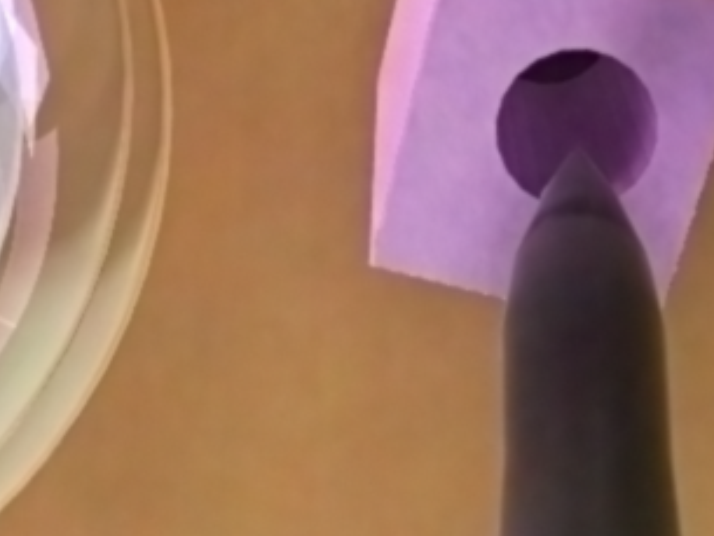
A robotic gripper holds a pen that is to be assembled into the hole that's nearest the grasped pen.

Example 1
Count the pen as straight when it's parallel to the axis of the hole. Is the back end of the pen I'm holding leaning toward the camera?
No.
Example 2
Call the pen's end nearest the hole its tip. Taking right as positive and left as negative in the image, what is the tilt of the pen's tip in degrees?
6°
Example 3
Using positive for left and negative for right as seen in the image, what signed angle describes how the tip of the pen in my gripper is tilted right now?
-6°
